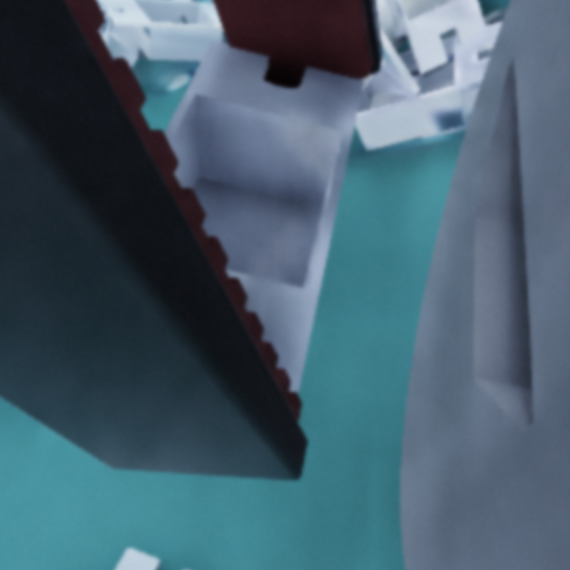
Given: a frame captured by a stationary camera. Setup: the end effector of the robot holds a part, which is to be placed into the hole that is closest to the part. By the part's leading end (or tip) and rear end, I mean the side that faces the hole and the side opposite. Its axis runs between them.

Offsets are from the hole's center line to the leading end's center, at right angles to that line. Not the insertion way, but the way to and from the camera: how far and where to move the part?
5.9 mm closer to the camera
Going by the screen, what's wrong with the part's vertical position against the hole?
It's low
